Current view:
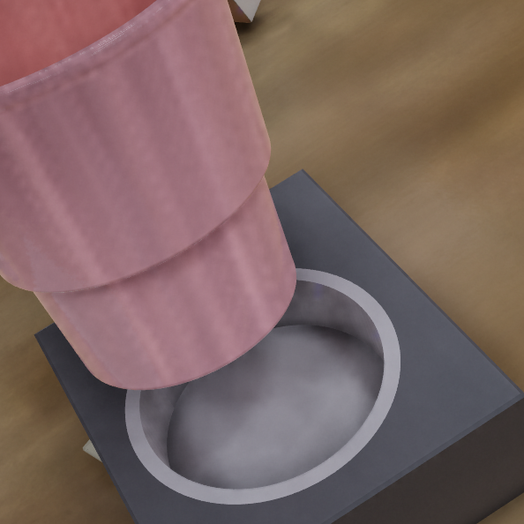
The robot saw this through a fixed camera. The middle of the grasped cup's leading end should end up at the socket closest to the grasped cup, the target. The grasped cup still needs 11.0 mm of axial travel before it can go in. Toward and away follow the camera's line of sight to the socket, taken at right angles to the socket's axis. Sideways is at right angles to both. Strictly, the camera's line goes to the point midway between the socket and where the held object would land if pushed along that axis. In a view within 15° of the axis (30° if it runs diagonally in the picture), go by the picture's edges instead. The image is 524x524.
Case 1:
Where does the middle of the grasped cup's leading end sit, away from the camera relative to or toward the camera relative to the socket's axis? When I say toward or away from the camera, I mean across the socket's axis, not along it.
away
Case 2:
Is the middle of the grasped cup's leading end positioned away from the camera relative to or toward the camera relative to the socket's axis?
away
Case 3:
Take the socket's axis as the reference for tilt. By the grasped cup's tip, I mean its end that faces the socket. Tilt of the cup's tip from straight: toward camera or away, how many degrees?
Toward, 13.4°
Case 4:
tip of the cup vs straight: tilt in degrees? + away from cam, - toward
-13.4°
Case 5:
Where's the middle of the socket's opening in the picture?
(258, 377)
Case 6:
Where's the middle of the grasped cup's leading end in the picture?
(189, 312)
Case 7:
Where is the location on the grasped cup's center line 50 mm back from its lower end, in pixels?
(79, 96)
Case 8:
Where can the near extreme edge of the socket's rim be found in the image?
(308, 470)
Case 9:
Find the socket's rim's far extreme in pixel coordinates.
(215, 297)
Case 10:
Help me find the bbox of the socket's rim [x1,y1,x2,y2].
[139, 279, 383, 488]
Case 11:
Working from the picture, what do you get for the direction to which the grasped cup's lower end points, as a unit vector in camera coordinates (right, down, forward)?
[0.35, 0.73, 0.59]
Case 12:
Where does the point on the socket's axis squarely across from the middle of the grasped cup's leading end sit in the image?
(242, 344)
